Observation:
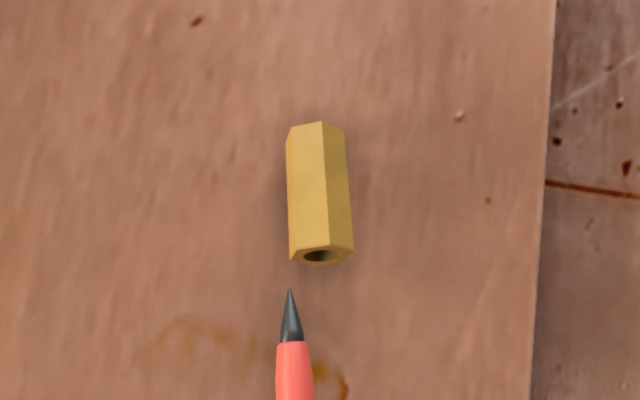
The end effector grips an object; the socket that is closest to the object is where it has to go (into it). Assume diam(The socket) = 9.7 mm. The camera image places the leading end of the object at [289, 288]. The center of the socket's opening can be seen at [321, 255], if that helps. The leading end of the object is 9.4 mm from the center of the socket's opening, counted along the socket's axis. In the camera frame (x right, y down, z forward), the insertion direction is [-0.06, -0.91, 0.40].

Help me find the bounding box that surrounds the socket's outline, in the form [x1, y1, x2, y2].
[303, 250, 339, 261]
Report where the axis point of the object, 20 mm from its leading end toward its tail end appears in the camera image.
[293, 371]
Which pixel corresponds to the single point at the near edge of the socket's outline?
[321, 250]
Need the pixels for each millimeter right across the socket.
3.8
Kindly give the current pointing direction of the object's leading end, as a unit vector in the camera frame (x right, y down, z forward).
[-0.08, -0.92, 0.39]
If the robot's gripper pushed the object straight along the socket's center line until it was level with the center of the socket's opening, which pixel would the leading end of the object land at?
[287, 252]
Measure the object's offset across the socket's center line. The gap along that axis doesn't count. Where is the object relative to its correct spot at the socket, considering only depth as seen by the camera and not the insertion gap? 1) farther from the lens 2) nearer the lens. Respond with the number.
2
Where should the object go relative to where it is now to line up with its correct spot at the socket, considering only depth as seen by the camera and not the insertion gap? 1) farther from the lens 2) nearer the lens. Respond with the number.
1
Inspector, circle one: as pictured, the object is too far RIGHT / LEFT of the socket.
Left
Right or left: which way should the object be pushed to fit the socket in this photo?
It should be pushed to the right.
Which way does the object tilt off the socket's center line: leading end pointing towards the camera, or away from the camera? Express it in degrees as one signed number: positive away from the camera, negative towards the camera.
0
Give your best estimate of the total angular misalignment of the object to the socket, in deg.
1°
